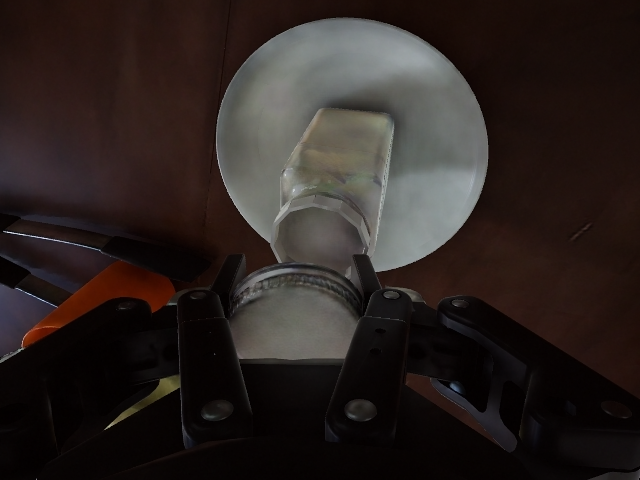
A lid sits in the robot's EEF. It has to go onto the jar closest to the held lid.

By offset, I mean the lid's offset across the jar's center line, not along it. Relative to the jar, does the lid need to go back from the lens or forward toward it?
Forward toward the lens, 1 mm.
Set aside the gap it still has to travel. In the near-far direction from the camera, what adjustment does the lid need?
Move it nearer the camera.
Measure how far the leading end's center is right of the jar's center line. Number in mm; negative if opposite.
1
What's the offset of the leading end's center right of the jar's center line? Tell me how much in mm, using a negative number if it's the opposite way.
1
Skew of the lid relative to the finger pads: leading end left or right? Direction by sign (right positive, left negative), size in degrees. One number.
1.3
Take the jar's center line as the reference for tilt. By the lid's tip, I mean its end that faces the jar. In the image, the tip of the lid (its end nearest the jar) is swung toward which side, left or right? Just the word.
left
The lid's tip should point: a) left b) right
b
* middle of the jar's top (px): (318, 246)
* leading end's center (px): (296, 314)
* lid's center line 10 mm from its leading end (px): (295, 337)
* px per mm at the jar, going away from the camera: 2.1
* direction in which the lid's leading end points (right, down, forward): [0.00, -0.57, 0.82]
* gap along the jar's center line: 36 mm
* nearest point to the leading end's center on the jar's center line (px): (296, 311)
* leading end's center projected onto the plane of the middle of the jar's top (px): (318, 250)
